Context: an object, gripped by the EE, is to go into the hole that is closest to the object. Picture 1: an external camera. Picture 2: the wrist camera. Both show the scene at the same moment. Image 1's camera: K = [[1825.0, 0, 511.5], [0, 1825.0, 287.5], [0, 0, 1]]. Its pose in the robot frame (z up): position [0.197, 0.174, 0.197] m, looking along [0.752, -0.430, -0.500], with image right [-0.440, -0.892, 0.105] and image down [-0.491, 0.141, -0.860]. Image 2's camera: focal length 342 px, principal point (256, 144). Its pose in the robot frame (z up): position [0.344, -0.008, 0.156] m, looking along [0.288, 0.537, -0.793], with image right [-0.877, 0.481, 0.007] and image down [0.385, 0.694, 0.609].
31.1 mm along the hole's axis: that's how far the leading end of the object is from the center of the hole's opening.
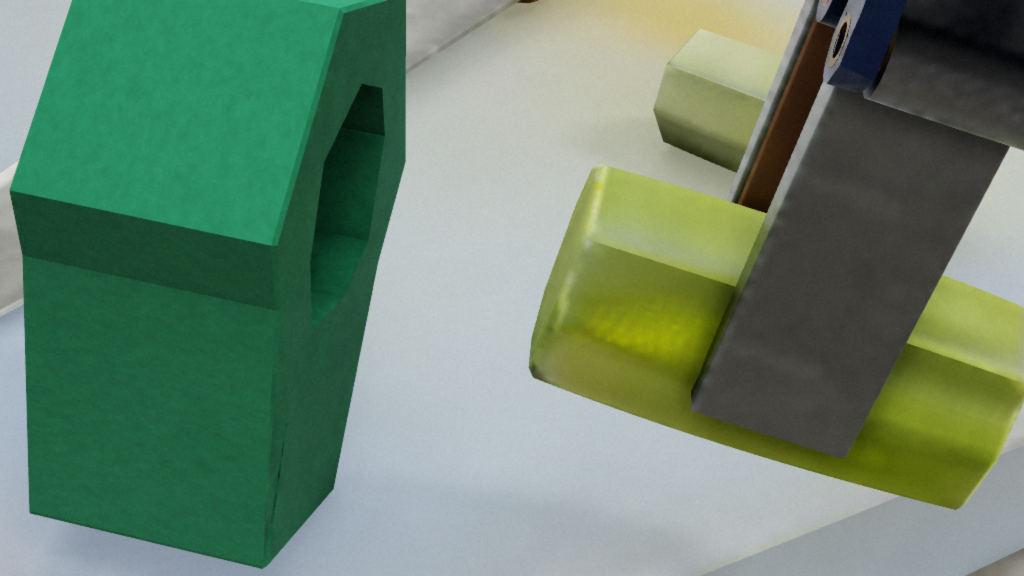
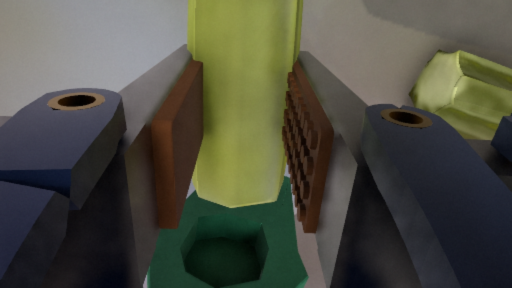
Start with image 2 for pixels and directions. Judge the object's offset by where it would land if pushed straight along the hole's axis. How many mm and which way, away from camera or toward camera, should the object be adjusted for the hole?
3 mm toward the camera.
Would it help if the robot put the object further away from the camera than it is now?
No
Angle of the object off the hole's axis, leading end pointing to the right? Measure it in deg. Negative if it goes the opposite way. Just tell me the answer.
8
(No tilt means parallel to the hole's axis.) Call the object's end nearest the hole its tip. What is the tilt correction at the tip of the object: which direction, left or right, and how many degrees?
Left, 8°
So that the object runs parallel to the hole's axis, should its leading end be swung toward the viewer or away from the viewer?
away
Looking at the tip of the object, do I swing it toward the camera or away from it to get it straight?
Away
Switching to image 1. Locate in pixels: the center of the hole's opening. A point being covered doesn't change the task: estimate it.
(349, 198)
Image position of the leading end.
(562, 259)
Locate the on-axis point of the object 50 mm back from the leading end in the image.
(899, 378)
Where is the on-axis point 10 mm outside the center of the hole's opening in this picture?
(417, 212)
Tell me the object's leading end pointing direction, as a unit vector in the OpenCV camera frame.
[-0.94, -0.33, -0.06]
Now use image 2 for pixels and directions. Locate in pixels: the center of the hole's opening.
(226, 247)
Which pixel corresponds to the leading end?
(238, 183)
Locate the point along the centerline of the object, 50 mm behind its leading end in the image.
(248, 22)
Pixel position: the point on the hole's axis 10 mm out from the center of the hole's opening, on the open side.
(229, 230)
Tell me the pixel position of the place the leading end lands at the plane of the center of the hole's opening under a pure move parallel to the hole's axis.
(226, 241)
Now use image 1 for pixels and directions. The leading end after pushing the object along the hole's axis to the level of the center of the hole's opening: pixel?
(348, 215)
